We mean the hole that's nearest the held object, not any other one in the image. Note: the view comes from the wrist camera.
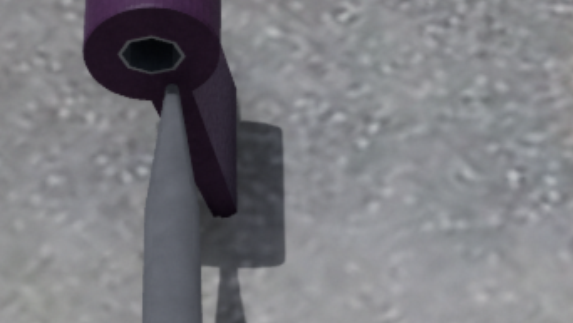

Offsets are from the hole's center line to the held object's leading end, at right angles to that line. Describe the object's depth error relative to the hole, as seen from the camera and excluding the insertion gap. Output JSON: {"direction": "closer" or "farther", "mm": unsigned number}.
{"direction": "farther", "mm": 6}
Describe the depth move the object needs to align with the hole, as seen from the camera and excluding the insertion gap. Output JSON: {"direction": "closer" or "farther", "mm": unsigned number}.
{"direction": "closer", "mm": 6}
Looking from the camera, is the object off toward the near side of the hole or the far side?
Far side
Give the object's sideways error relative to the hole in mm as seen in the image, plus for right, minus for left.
+3 mm
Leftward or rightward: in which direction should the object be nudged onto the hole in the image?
Leftward
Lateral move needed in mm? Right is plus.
-3 mm
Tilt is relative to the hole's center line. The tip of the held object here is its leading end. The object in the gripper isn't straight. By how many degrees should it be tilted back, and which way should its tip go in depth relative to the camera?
4°, tip toward the camera
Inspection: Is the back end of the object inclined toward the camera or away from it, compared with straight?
The back end is inclined 4° toward the camera.
